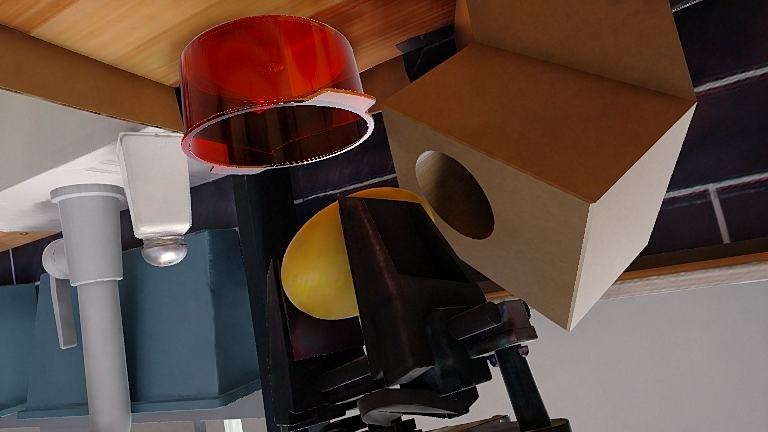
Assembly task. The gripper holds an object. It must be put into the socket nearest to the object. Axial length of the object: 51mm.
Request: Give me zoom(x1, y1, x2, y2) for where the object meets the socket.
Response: zoom(220, 30, 560, 370)
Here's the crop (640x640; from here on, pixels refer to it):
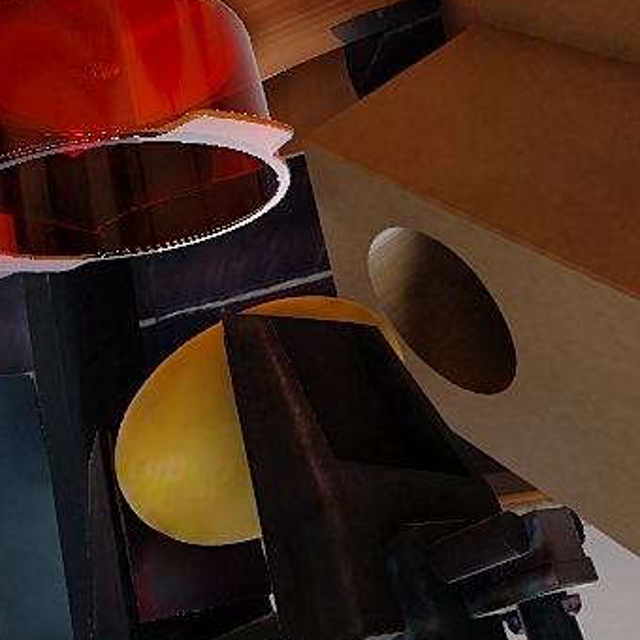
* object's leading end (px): (387, 335)
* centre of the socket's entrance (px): (438, 313)
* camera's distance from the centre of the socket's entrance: 14.9 cm
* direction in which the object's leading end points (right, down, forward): [0.81, -0.51, 0.29]
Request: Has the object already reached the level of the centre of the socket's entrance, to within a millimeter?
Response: no
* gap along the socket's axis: 10 mm
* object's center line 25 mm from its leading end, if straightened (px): (278, 423)
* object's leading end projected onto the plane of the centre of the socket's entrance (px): (428, 302)
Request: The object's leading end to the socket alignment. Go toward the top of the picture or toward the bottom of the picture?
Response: down
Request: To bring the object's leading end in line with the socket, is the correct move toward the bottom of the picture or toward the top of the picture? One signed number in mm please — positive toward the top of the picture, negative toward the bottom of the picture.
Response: -3
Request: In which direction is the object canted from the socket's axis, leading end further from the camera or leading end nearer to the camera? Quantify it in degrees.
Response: 3 degrees nearer
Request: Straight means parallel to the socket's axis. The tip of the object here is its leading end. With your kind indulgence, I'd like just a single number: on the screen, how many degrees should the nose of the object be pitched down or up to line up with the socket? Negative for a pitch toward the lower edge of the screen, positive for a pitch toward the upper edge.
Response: +6°
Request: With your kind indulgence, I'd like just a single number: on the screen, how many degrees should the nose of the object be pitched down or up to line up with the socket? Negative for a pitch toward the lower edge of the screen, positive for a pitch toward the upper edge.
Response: +6°
